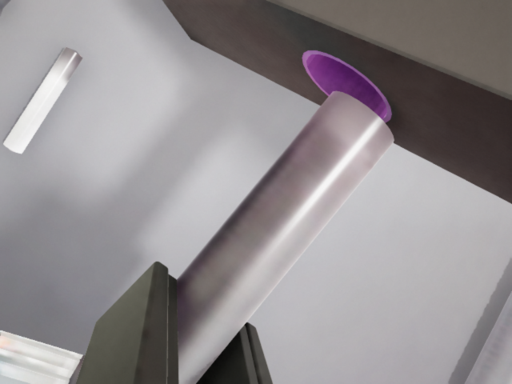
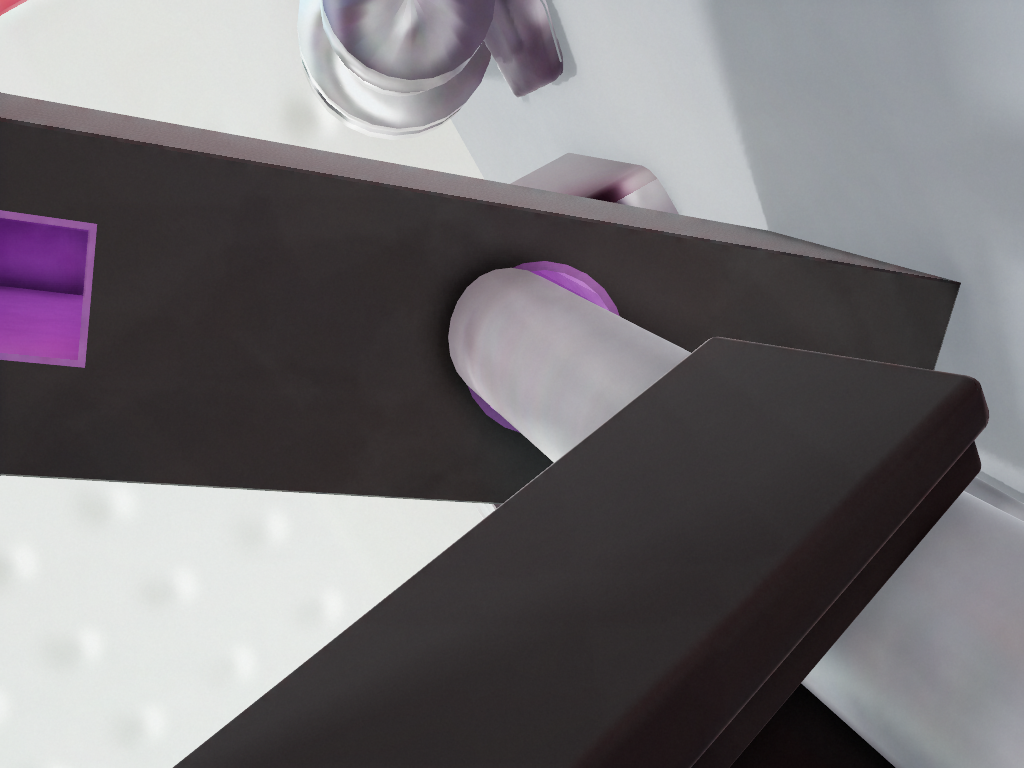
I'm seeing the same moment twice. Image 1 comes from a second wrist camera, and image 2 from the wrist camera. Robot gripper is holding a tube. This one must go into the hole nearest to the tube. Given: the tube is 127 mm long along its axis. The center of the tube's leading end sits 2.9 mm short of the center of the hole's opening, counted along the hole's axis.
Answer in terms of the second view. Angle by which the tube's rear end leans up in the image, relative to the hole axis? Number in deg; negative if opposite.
-1

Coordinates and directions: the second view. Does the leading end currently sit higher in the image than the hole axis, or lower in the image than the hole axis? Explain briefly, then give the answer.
Leading end at x=508, y=333, hole at x=546, y=351
Gap along the axis ≈ 2.9 mm
Pushed straight in, it lands at x=502, y=328
Its miss has a component of 25.8 px up in the image
Scale that way ≈ 6.37 px/mm
Offset = 25.8 / 6.37 = 4.1 mm
Answer: Higher
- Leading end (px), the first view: x=365, y=114
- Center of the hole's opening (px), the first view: x=345, y=88
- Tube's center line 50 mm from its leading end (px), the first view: x=241, y=264
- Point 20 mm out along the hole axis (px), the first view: x=301, y=149
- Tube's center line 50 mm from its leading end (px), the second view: x=688, y=456
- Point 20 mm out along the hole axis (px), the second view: x=596, y=389
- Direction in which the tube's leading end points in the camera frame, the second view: [-0.37, -0.30, 0.88]
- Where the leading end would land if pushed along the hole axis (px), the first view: x=371, y=105
